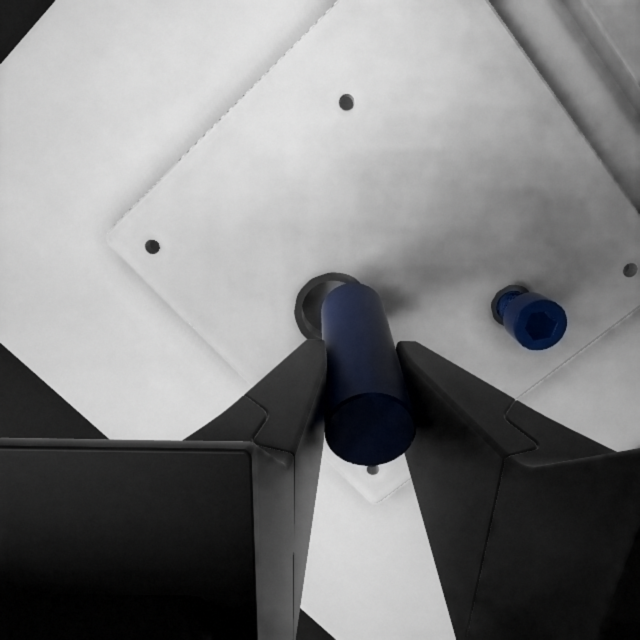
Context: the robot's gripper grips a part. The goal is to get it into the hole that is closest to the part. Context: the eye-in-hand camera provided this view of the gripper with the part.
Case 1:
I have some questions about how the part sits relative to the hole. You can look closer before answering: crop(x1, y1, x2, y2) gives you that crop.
crop(260, 250, 490, 480)
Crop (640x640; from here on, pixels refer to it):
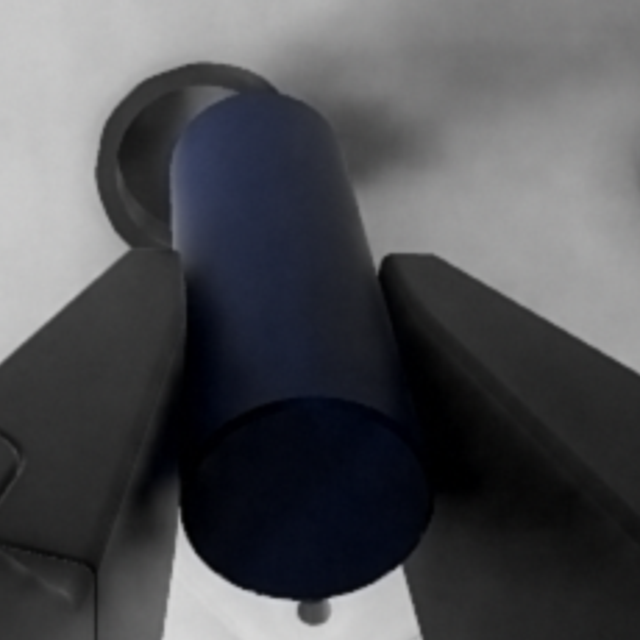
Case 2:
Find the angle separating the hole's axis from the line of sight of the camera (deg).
15°
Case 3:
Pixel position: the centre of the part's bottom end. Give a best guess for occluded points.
x=257, y=169
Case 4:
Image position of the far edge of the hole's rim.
x=216, y=252
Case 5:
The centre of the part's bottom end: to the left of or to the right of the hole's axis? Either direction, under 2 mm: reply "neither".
Right
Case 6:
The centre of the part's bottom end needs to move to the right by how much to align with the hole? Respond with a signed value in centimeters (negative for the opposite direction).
-0.52
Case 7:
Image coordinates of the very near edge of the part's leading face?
x=244, y=90
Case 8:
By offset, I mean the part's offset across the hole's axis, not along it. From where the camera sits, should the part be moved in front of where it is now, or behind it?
behind
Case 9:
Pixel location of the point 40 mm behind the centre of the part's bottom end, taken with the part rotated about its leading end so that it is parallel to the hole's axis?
x=295, y=328
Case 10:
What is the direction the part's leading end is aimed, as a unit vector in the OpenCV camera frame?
[-0.01, -0.45, 0.89]
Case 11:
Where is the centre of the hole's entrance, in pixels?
x=202, y=170
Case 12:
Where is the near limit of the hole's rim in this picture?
x=187, y=86
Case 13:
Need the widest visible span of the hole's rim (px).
174 px
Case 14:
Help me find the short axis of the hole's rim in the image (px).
166 px
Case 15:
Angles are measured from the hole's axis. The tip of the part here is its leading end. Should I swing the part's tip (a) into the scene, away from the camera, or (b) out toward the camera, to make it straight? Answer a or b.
a
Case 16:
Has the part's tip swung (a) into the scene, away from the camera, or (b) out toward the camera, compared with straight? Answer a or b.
b
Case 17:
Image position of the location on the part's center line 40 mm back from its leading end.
x=295, y=422
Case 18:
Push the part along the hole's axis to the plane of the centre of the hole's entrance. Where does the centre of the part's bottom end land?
x=252, y=150
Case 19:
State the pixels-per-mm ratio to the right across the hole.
10.2
